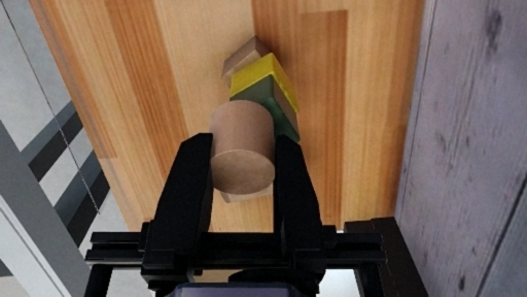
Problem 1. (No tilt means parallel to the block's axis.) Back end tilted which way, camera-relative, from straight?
Away from the camera.

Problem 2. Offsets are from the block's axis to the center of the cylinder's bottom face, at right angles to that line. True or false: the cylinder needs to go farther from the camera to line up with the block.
True

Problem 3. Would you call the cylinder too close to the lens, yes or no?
Yes

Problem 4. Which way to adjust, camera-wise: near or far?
Far.

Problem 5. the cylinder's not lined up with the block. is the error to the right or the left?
to the left

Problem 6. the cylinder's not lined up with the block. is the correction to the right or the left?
to the right
